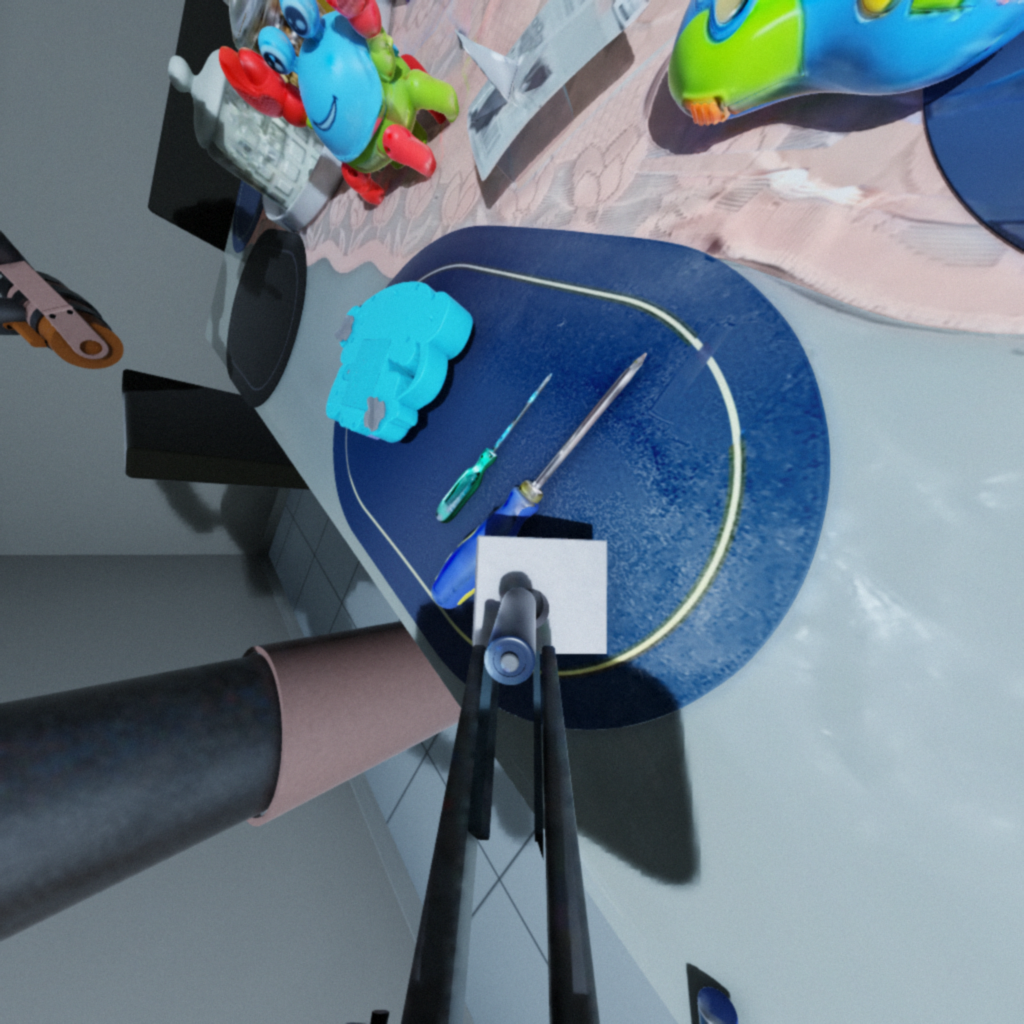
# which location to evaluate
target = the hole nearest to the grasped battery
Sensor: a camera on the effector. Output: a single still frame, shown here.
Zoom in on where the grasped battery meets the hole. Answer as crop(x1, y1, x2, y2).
crop(460, 570, 600, 710)
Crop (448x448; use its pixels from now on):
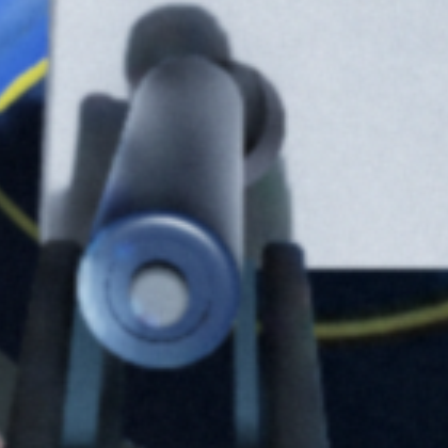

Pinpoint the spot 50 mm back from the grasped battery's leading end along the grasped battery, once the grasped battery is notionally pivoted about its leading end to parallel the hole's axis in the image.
(274, 201)

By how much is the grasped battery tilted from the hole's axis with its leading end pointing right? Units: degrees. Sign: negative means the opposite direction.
11

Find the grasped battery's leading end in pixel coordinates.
(188, 108)

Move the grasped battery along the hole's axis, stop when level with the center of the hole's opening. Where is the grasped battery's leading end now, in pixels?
(181, 101)

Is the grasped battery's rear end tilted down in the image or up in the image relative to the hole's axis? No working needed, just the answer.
Down

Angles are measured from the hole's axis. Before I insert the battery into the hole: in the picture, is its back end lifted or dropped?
Dropped

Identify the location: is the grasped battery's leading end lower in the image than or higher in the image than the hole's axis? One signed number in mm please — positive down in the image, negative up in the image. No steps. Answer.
-3.3

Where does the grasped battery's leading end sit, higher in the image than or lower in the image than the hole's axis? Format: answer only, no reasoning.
Higher

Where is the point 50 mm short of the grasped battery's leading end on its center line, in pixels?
(156, 297)

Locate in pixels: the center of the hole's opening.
(222, 125)
